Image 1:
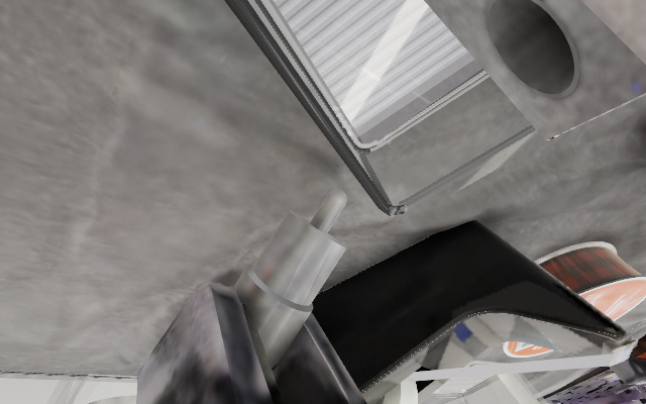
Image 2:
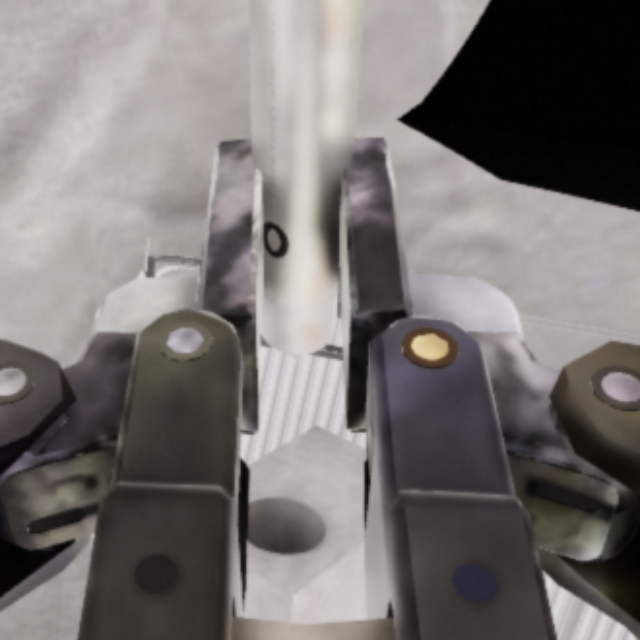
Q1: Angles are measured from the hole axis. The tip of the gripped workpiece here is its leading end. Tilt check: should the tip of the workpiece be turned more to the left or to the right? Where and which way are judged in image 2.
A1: left

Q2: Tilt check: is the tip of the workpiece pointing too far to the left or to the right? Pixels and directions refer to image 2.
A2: right

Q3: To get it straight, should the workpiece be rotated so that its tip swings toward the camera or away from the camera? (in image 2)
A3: Toward the camera

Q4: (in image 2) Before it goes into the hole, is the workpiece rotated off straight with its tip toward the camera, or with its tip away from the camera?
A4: It's rotated with its tip away from the camera.

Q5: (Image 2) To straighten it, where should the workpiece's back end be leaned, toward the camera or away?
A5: It should be leaned away from the camera.
